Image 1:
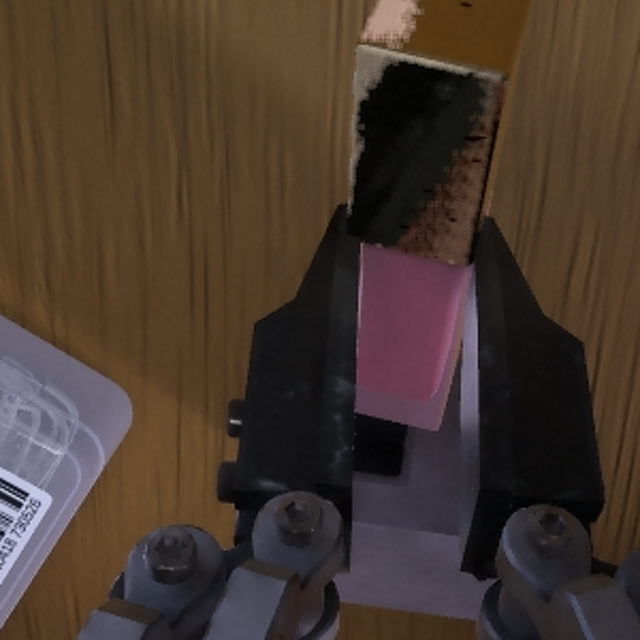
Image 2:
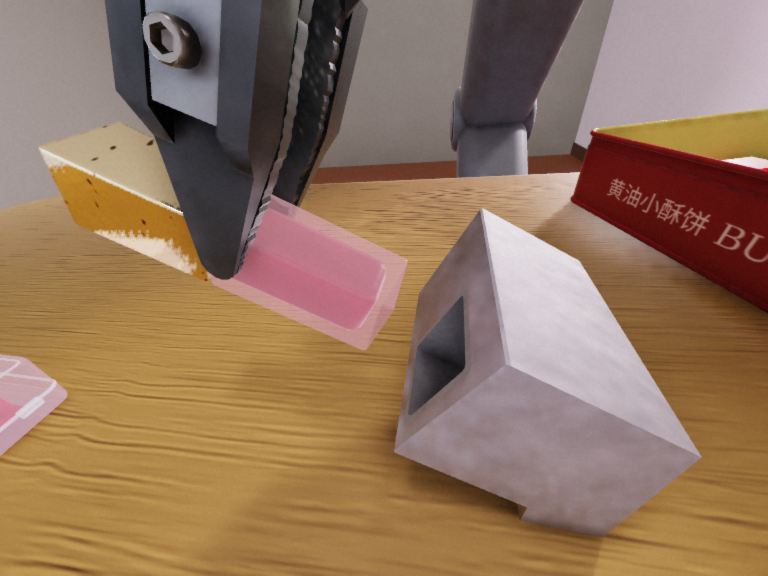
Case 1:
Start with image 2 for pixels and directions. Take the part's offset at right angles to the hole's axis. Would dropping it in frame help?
Yes
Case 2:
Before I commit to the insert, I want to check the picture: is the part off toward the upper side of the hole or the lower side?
It's off toward the upper side in the picture.
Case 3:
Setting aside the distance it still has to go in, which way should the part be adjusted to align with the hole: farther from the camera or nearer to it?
Nearer
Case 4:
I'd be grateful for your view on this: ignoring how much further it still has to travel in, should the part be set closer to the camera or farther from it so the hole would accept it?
closer
